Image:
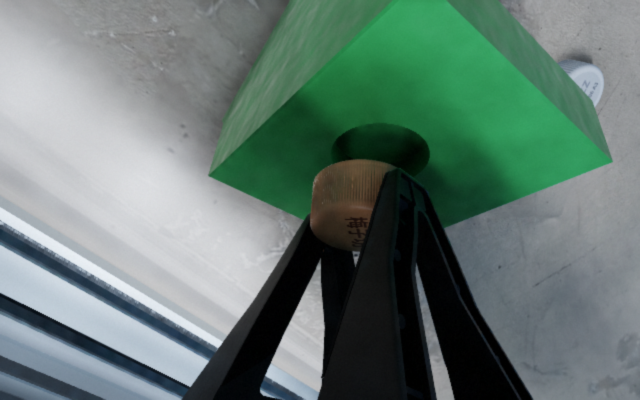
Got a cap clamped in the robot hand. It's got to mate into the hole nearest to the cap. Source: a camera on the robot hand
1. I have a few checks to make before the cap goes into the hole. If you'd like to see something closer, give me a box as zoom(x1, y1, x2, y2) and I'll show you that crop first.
zoom(230, 20, 490, 280)
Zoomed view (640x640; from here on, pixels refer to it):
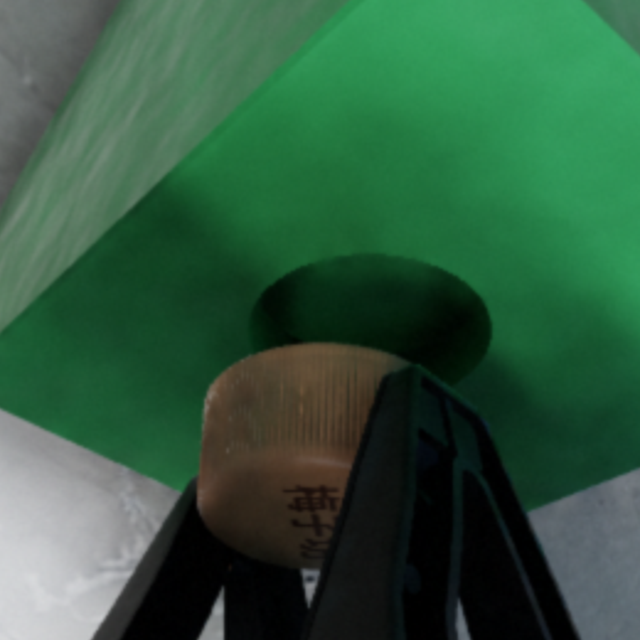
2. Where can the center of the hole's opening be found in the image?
[367, 336]
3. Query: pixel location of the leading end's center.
[325, 413]
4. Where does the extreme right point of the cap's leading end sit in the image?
[448, 416]
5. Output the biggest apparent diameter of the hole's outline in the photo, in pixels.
243 px
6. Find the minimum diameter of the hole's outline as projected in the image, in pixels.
151 px
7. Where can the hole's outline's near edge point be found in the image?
[373, 254]
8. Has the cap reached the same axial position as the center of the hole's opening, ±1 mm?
no
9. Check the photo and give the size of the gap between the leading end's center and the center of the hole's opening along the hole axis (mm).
15 mm
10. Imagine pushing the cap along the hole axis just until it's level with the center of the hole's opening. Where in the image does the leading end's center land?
[330, 317]
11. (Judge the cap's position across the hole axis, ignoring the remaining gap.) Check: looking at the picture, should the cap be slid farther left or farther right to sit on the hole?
Farther right
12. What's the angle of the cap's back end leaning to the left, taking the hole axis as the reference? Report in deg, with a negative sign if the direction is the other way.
-1
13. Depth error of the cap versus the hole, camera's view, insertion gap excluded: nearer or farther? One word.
nearer
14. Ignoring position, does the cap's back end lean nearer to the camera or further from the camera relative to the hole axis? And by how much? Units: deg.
further, 2°
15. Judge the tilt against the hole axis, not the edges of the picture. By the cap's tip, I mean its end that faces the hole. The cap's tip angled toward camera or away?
toward
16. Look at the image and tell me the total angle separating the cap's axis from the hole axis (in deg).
2°
